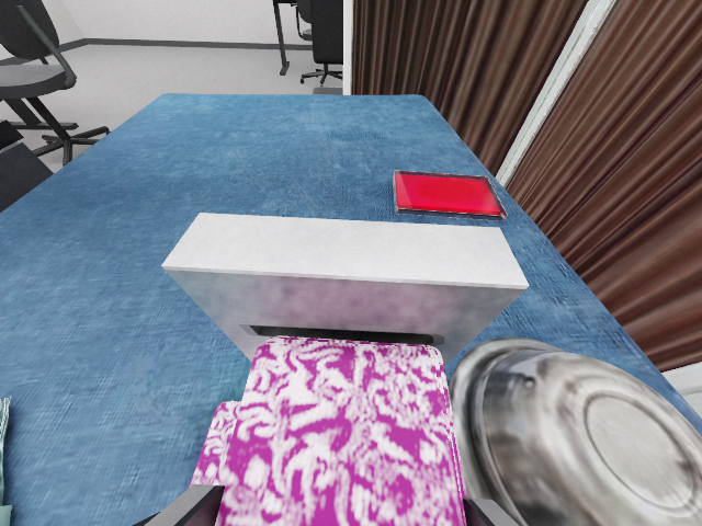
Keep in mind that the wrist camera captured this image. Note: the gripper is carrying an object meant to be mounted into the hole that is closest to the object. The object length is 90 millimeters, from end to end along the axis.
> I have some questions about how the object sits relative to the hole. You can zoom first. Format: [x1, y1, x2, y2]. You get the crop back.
[100, 126, 500, 526]
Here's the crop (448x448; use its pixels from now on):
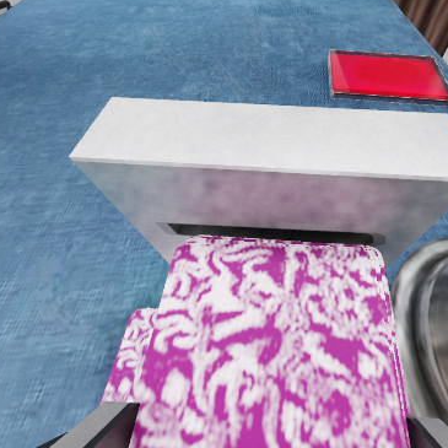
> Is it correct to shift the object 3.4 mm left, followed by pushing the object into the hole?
Yes. It's already straight, so go ahead.
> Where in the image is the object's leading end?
[282, 241]
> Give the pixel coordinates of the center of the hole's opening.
[272, 234]
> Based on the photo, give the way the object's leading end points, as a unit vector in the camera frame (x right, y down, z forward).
[0.05, -0.79, 0.61]
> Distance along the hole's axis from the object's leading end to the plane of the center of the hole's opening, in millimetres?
2.1 mm
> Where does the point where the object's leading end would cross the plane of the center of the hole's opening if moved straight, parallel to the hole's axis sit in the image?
[282, 234]
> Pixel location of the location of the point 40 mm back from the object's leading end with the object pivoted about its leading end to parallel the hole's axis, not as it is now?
[273, 426]
